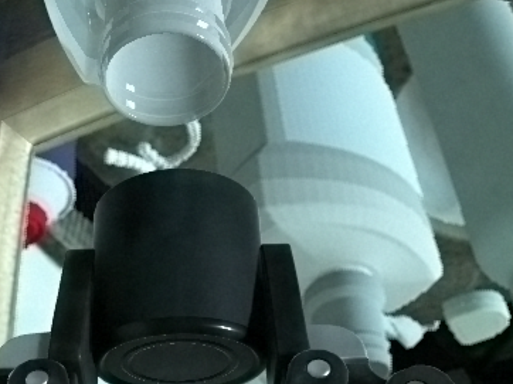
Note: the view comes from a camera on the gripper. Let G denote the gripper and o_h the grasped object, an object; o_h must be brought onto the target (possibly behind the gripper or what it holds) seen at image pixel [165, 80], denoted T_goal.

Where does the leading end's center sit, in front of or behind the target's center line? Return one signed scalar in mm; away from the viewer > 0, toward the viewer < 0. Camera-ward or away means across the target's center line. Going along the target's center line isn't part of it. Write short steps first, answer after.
Leading end at (176, 217), target at (165, 80)
Gap along the axis ≈ 32.7 mm
Pushed straight on, it lands at (172, 125)
Its miss has a component of 45.2 px away from the viewer
Scale that way ≈ 2.69 px/mm
Offset = 45.2 / 2.69 = 16.8 mm
Answer: +16.8

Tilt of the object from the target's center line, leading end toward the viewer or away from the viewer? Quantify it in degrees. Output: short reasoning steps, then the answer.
Leading end at (176, 217)
30 mm back along its center line: (178, 324)
If it were straight, that would be at (180, 319)
The difference has a component of 5.5 px away from the viewer
At about 2.21 px/mm, that's 5.5 / 2.21 = 2.5 mm
Its rear end leans asin(2.5 / 30) = 5° that way, so its leading end points toward the viewer
Answer: toward, 5°

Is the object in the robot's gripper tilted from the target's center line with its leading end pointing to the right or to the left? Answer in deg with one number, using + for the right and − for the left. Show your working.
Leading end at (176, 217)
30 mm back along its center line: (178, 324)
If it were straight, that would be at (180, 319)
The difference has a component of 1.9 px to the left
At about 4.34 px/mm, that's 1.9 / 4.34 = 0.4 mm
Its rear end leans asin(0.4 / 30) = 1° that way, so its leading end points to the right
Answer: +1

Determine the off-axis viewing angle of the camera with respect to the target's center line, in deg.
41°

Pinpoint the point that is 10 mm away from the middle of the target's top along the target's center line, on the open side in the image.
(166, 106)

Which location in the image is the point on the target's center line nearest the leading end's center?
(169, 172)
